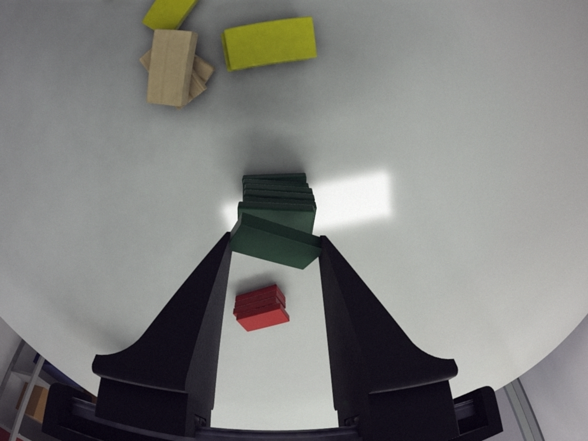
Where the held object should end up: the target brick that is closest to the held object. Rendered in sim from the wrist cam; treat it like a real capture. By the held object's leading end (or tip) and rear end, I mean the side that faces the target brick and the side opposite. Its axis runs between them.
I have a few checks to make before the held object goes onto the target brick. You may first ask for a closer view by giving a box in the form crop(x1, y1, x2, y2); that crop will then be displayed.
crop(190, 140, 350, 300)
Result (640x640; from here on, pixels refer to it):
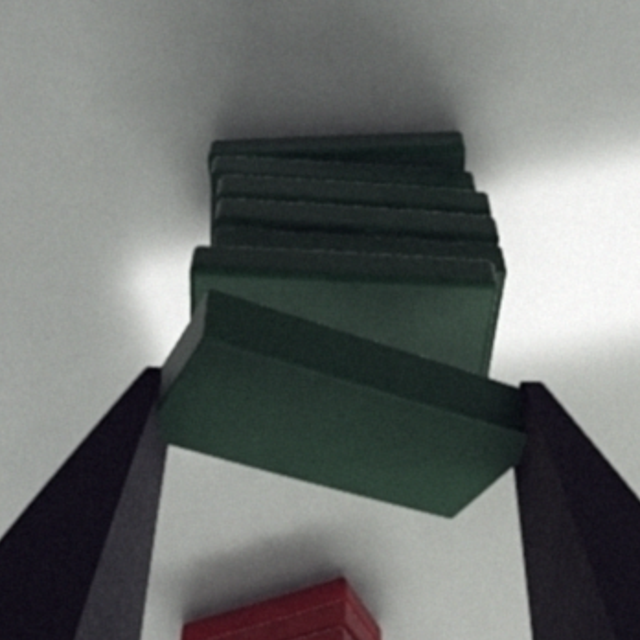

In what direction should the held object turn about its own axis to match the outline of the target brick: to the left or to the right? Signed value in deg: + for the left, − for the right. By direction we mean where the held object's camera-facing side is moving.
+23.1

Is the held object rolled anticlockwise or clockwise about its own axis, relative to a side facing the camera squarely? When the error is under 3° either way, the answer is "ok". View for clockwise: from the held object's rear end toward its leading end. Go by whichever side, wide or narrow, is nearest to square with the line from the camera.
clockwise

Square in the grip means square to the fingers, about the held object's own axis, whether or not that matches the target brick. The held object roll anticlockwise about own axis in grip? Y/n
no

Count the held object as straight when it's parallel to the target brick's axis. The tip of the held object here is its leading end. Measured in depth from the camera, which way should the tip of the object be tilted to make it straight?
Away from the camera

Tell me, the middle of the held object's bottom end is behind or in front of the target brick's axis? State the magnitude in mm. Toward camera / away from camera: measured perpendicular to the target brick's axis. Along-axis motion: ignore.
9.2 mm in front

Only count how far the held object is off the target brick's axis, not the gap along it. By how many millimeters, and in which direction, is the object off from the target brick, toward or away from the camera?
9.2 mm toward the camera
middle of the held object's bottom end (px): [342, 391]
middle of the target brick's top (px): [339, 340]
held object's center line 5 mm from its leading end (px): [342, 426]
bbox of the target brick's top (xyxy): [185, 267, 501, 407]
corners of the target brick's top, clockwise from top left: [185, 267], [501, 283], [480, 407], [188, 394]
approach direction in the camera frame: [-0.05, -0.57, 0.82]
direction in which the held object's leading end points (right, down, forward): [-0.03, -0.78, 0.63]
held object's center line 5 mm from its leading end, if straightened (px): [342, 418]
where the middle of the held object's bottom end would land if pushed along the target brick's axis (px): [342, 285]
